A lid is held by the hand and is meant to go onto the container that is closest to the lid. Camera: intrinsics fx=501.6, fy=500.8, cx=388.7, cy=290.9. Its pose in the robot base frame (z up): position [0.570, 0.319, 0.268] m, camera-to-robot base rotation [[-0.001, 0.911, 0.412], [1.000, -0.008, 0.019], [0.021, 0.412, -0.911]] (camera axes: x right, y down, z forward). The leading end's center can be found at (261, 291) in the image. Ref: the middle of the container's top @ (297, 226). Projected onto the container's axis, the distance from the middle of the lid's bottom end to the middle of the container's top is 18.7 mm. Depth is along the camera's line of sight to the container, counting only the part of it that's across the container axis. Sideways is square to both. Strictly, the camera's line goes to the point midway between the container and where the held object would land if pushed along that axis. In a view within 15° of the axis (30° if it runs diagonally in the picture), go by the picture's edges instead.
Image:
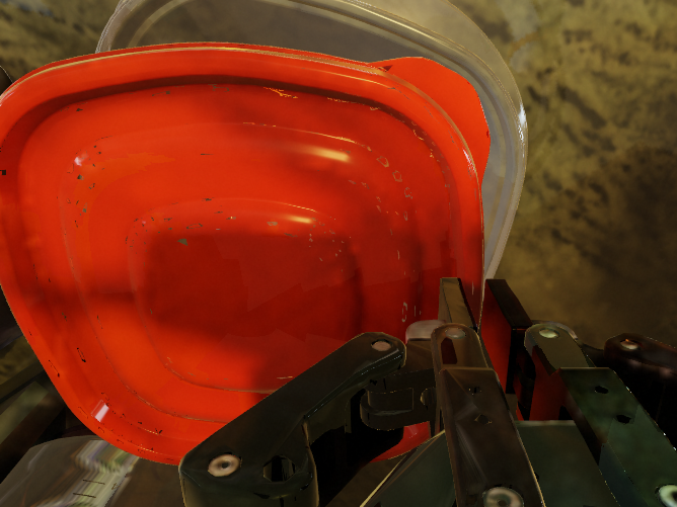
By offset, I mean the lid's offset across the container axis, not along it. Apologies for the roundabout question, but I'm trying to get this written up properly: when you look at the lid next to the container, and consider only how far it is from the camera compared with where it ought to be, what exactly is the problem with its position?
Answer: It's too far from the camera

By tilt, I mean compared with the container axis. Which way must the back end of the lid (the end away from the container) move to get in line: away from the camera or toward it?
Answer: Toward it

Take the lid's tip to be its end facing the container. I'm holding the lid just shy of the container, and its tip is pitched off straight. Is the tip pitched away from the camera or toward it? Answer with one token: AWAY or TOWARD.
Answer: TOWARD

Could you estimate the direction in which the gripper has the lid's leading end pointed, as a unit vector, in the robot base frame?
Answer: [-0.10, 0.00, -0.99]

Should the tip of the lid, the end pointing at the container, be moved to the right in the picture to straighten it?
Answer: Yes

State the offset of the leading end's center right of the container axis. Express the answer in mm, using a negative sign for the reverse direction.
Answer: -0.7

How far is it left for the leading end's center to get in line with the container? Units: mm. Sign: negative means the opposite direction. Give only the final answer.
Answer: -0.7

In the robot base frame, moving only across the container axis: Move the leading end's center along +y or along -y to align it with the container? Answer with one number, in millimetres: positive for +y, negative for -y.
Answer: 10.7

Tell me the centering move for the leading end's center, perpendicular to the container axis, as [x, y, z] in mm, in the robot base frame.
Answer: [-17.6, 10.7, 0.0]

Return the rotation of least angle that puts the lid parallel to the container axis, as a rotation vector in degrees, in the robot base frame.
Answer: [0, -6, 0]

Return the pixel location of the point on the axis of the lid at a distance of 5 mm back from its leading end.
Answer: (259, 299)

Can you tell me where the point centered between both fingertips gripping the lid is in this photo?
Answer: (470, 306)

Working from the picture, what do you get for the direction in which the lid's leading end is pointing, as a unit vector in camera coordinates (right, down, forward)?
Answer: [-0.02, -0.50, 0.86]

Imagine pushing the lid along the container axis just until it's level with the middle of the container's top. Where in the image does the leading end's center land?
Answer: (272, 271)

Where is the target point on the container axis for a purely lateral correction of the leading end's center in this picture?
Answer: (288, 243)
